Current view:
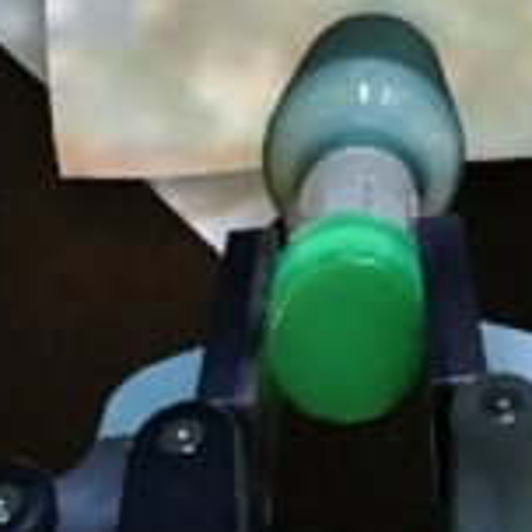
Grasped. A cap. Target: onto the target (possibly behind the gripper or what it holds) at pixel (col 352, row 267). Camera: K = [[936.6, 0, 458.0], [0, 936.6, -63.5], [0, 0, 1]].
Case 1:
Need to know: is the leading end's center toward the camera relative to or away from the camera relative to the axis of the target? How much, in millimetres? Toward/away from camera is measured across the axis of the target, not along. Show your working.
Leading end at (351,286), target at (352,267)
Gap along the axis ≈ 2.0 mm
Pushed straight on, it lands at (352,281)
Its miss has a component of 14.3 px away from the camera
Scale that way ≈ 6.03 px/mm
Offset = 14.3 / 6.03 = 2.4 mm
=> Away, 2.4 mm
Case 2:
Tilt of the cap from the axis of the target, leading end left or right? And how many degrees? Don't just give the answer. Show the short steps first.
Leading end at (351,286)
10 mm back along its center line: (349,312)
If it were straight, that would be at (349,312)
The difference has a component of 0.1 px left
At about 6.62 px/mm, that's 0.1 / 6.62 = 0.0 mm
Its tail end leans asin(0.0 / 10) = 0° that way
=> 0 degrees
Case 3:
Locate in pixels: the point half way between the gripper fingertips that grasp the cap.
(348,271)
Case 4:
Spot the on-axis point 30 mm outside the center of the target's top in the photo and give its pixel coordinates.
(343,353)
